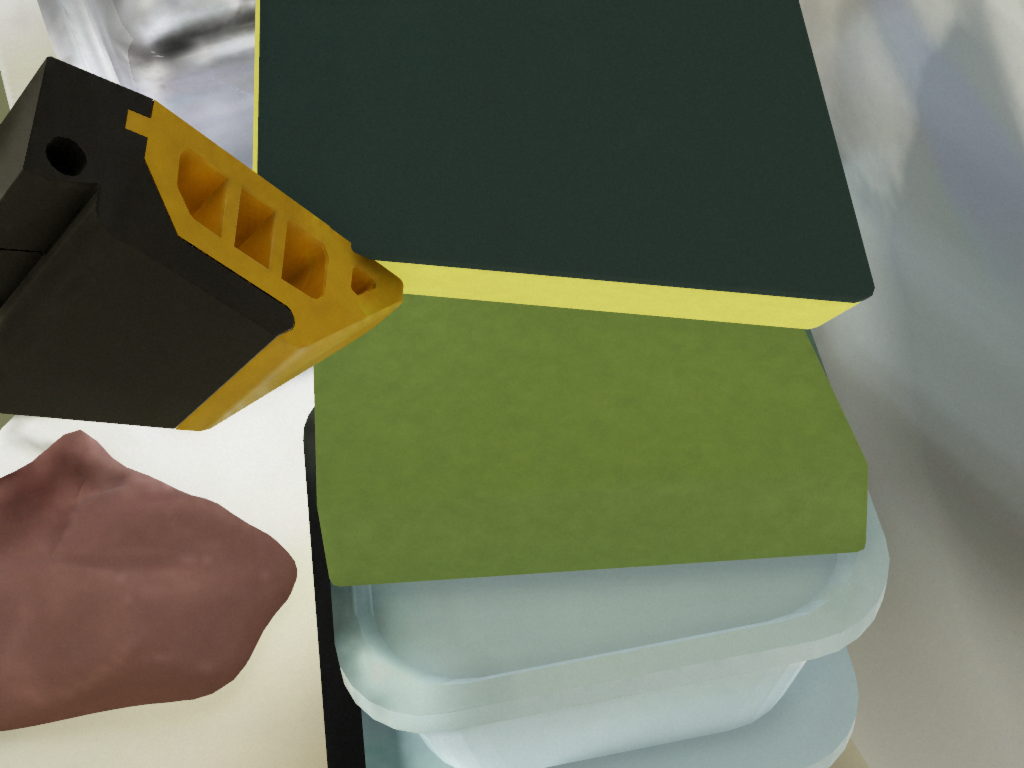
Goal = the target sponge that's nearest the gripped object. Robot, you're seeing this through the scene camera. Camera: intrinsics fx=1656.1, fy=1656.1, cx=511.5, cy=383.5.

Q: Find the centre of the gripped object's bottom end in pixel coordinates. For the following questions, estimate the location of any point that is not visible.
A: (524, 153)
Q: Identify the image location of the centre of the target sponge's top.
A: (564, 362)
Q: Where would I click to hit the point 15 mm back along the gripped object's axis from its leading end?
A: (531, 102)
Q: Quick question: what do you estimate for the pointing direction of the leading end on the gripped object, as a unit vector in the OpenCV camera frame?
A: [-0.08, 0.50, 0.86]
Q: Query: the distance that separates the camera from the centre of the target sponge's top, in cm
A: 34.4 cm
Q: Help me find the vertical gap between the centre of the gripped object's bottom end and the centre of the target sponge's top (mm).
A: 48.6 mm
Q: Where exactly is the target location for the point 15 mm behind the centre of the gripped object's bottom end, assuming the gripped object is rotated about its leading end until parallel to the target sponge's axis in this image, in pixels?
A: (520, 90)
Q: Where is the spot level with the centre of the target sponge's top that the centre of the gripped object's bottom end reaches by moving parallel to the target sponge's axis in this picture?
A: (535, 332)
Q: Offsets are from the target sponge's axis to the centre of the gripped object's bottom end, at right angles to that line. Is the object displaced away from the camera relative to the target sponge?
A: Yes
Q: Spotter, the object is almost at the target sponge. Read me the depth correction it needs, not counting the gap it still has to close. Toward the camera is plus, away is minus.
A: +9.4 mm
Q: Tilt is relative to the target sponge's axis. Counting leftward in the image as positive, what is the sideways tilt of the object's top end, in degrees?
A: -7°
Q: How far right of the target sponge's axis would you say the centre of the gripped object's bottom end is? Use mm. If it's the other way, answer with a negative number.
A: -5.7
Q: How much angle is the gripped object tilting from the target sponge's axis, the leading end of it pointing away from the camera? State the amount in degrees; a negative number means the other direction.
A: 12
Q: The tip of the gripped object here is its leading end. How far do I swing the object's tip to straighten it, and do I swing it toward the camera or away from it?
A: 12°, toward the camera
